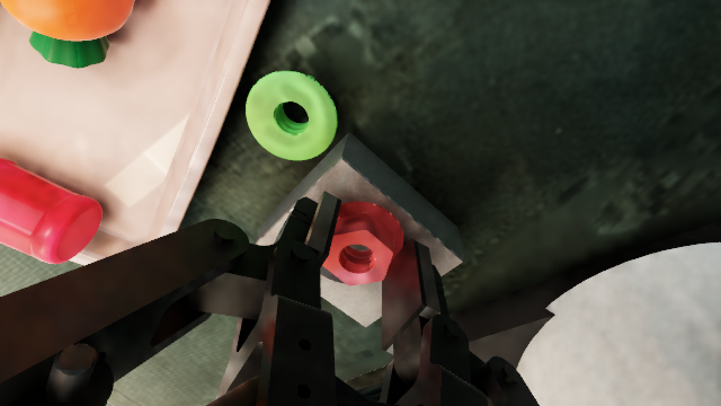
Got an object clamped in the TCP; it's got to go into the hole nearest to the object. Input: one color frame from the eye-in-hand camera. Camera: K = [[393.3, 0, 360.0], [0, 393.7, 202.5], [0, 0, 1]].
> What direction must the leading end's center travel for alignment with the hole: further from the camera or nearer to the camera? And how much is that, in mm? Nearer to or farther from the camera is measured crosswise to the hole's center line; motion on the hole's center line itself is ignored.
6.7 mm further

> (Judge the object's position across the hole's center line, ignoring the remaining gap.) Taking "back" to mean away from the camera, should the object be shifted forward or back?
back

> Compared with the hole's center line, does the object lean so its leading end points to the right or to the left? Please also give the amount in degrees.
0.1 degrees left

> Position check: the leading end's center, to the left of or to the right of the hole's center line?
Right

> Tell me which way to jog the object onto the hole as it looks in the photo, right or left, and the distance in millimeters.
Left, 3.2 millimeters

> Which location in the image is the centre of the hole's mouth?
[350, 248]

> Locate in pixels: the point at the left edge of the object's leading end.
[317, 230]

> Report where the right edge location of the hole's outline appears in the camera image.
[398, 256]

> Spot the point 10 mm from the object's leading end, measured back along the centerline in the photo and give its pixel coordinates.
[357, 253]

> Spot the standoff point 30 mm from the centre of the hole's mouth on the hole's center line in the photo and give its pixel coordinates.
[339, 304]

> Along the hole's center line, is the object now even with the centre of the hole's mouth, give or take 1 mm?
Yes

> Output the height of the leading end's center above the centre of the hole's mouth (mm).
1.0

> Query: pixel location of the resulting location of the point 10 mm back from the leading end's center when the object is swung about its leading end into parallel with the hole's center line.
[357, 254]

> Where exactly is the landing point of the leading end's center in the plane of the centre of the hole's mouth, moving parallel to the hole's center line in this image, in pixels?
[360, 236]
